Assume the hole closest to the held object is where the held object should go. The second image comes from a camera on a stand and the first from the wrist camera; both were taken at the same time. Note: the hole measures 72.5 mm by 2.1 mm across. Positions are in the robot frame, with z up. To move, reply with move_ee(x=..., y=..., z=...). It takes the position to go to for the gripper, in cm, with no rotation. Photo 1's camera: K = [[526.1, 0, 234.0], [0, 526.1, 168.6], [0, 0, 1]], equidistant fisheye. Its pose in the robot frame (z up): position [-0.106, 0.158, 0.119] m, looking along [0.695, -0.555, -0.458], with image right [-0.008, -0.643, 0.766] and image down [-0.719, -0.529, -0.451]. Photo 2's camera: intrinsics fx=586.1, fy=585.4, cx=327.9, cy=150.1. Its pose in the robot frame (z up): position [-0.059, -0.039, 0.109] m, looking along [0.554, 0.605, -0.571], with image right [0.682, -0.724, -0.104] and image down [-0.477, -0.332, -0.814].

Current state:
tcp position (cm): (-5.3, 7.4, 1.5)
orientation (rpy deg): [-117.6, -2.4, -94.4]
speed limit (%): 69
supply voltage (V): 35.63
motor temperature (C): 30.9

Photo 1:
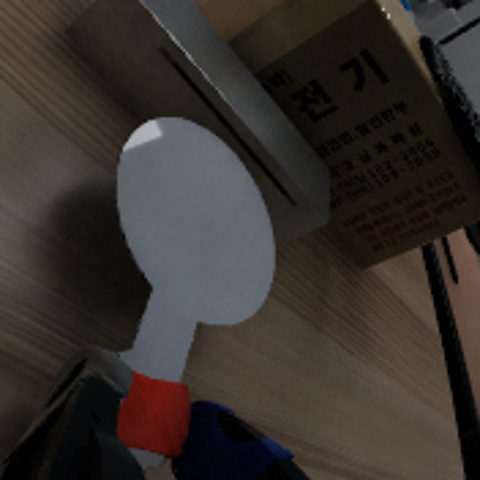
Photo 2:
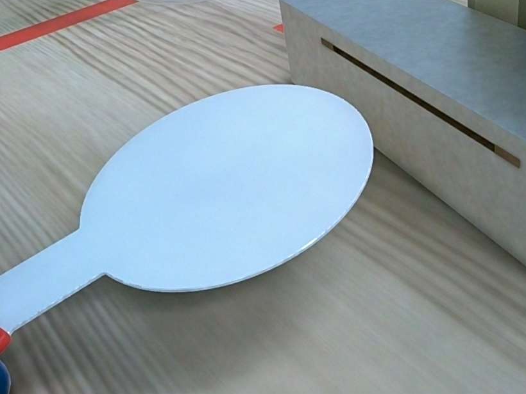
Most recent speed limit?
69%
